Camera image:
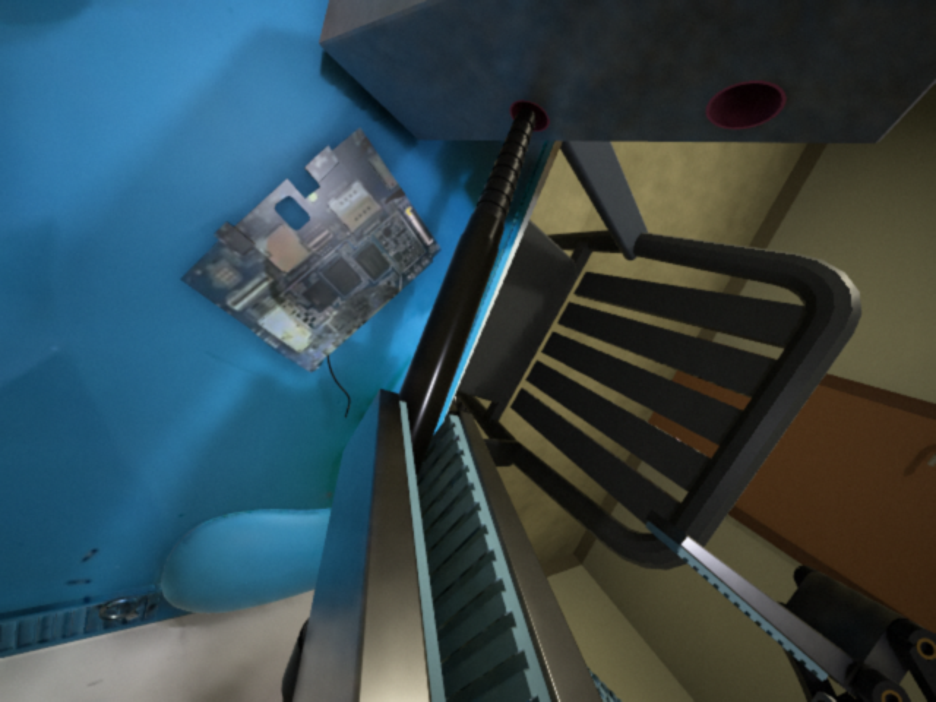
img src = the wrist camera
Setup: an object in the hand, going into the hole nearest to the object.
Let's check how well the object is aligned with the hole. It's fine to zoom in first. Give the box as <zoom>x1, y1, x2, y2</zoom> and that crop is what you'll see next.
<zoom>460, 40, 610, 190</zoom>
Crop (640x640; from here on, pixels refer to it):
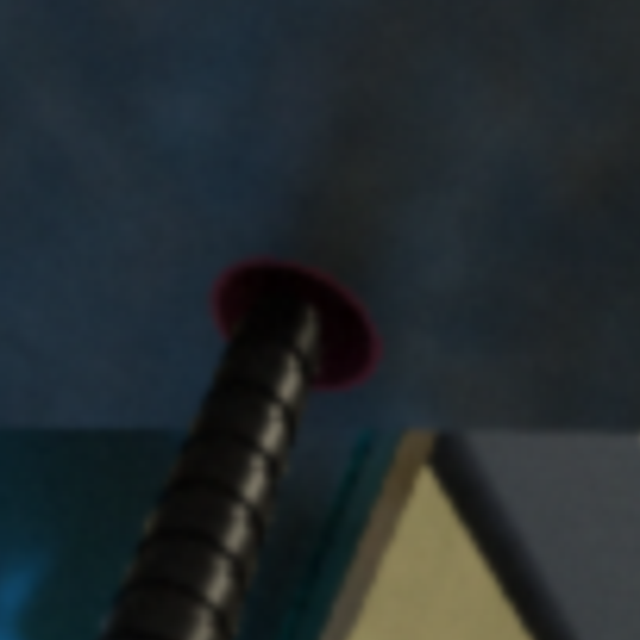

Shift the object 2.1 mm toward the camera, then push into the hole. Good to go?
No. That move goes the wrong way. Tilt the object's back end 15° away from the camera, pivoting on its leading end. Move the object 2.1 mm away from the camera. Then push it straight in.

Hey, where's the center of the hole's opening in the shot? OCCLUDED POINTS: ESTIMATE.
(294, 328)

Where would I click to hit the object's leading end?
(284, 325)

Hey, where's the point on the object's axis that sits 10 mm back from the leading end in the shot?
(238, 449)

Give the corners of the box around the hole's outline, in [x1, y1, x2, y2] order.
[217, 264, 372, 386]

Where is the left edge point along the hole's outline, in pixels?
(218, 292)

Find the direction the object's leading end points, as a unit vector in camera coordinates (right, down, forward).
[0.34, -0.94, 0.08]

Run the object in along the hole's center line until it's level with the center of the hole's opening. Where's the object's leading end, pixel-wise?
(291, 306)
